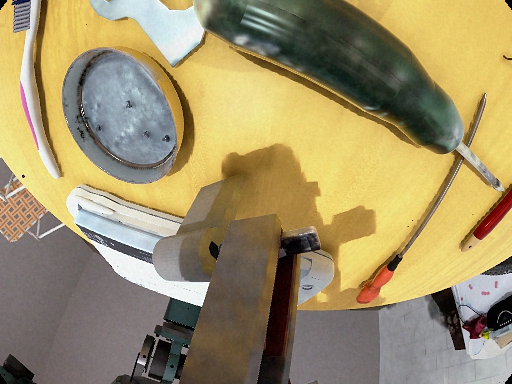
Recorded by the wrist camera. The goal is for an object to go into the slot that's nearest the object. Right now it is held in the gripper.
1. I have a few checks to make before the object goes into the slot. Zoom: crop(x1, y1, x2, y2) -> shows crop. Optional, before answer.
crop(140, 170, 310, 340)
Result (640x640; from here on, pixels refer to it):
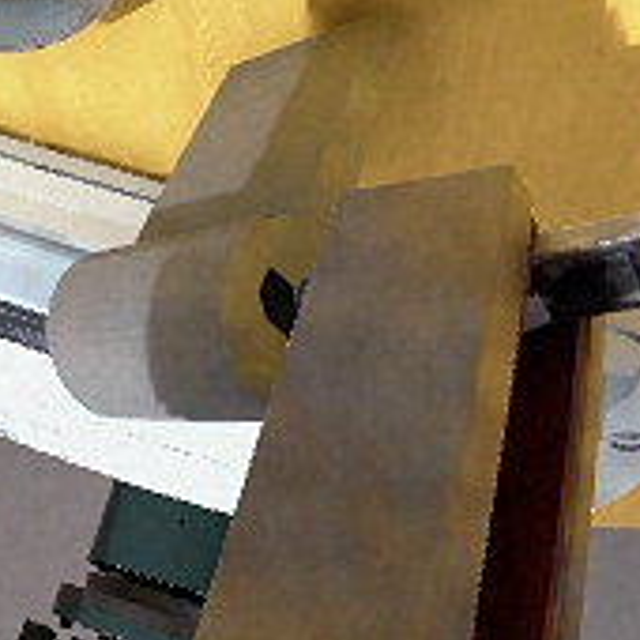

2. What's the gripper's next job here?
Tilt the object's rear end 5 degrees to the near side, pivoting on its leading end. Shift the object 0.0043 m to the far side. Then slide it straight in.

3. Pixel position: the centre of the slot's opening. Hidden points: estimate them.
(296, 317)

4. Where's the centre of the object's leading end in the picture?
(319, 317)

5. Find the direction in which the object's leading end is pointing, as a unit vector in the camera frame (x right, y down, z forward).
[-0.90, 0.25, 0.37]

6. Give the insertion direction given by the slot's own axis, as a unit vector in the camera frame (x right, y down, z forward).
[-0.86, 0.25, 0.45]

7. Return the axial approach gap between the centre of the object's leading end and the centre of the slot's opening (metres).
0.0067 m

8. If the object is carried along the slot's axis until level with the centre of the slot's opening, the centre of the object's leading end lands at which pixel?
(272, 322)

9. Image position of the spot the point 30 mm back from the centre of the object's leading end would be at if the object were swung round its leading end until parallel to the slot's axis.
(586, 277)

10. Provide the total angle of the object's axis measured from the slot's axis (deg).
5 degrees
